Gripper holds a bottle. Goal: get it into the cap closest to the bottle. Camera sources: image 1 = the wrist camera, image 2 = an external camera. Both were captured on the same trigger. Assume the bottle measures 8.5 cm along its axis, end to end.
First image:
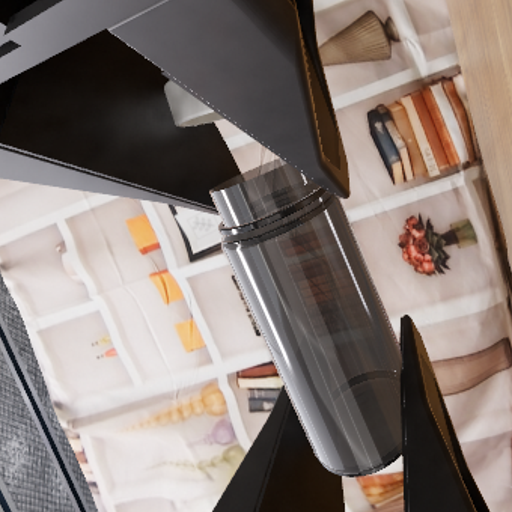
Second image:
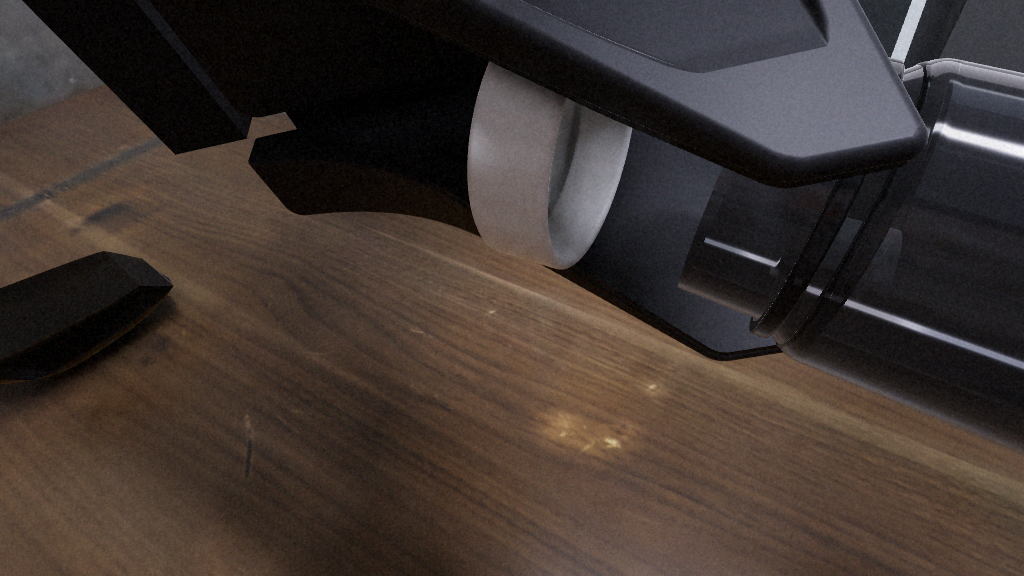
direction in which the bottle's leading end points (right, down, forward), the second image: [-0.86, -0.38, 0.33]
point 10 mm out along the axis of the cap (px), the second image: [667, 165]
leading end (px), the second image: [725, 179]
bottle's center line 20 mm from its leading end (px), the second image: [898, 233]
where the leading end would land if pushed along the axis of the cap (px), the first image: [241, 109]
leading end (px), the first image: [260, 169]
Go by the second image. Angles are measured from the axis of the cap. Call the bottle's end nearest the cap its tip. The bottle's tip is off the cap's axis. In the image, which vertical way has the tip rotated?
Up
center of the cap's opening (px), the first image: [241, 109]
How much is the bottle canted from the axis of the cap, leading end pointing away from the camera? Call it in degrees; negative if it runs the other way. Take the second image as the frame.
-0.8
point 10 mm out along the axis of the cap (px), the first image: [251, 143]
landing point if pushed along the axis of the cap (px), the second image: [595, 152]
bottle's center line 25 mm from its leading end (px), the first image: [293, 247]
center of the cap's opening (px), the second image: [597, 150]
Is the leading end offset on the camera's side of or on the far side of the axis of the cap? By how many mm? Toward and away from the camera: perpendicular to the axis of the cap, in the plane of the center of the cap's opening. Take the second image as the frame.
0.6 mm to the camera's side
